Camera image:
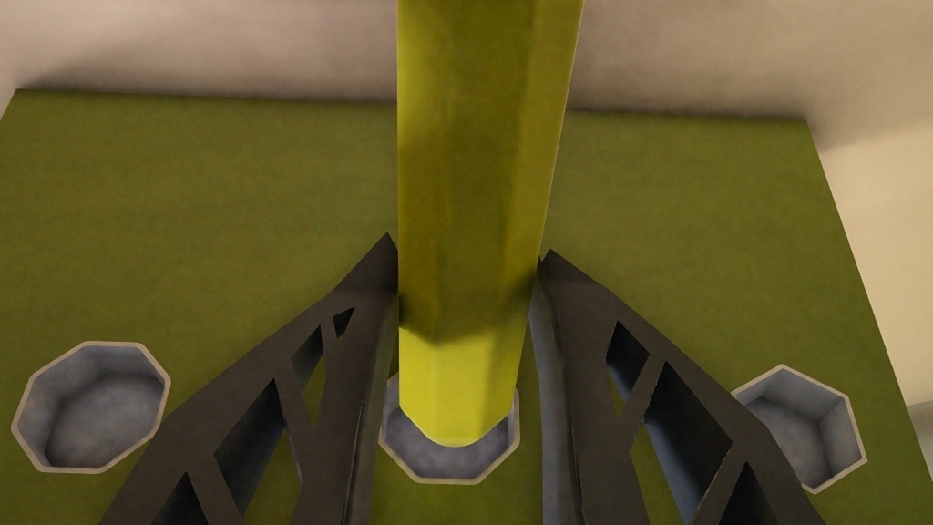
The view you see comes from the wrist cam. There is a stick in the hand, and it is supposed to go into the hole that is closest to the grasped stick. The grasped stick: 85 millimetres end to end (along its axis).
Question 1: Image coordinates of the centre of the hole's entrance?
[448, 414]

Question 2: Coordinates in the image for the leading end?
[453, 414]

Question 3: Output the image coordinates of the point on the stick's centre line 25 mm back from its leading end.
[462, 315]

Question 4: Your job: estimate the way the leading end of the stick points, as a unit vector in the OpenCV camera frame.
[-0.06, 0.69, 0.72]

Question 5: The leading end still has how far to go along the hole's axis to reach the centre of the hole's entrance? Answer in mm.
1 mm

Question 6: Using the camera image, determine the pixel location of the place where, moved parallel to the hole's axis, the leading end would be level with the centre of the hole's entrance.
[453, 416]

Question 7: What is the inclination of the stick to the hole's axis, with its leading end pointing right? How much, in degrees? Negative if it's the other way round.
-1

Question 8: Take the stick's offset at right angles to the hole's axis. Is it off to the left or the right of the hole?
right

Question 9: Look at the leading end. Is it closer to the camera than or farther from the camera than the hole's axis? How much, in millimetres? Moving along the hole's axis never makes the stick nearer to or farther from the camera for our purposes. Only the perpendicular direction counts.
0 mm

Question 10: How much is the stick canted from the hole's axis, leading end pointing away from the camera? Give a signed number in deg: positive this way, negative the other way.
-8

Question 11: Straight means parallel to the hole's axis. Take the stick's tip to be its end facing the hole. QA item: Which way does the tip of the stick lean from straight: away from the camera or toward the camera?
The tip leans 8° toward the camera.
